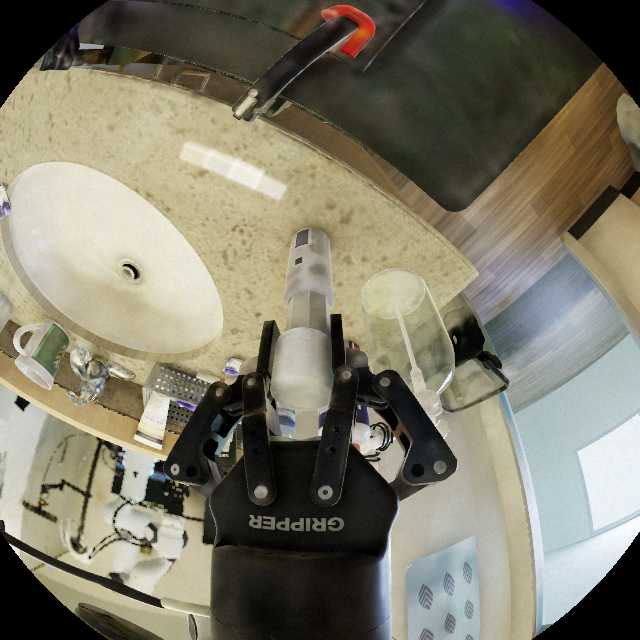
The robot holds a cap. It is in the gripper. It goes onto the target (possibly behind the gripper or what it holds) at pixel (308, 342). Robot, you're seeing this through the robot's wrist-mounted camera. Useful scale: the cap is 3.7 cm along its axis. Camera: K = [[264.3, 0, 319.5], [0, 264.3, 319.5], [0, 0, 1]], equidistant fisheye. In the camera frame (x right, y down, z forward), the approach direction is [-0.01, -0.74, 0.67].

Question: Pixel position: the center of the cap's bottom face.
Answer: (304, 346)
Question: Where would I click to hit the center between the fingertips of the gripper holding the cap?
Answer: (304, 326)
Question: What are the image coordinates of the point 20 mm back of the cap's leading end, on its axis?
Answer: (303, 371)
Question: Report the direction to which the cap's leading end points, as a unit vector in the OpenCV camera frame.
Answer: [0.01, -0.65, 0.76]
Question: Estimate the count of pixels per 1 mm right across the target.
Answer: 1.6
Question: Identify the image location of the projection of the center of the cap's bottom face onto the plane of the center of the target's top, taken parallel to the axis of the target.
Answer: (305, 342)
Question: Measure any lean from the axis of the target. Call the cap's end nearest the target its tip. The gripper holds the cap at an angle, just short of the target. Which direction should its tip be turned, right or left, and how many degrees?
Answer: Left, 2 degrees
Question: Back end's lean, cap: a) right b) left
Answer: b
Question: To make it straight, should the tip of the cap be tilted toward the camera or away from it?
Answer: The tip should be tilted 7° toward the camera.
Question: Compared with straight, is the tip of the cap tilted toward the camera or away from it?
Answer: The tip is tilted 7° away from the camera.
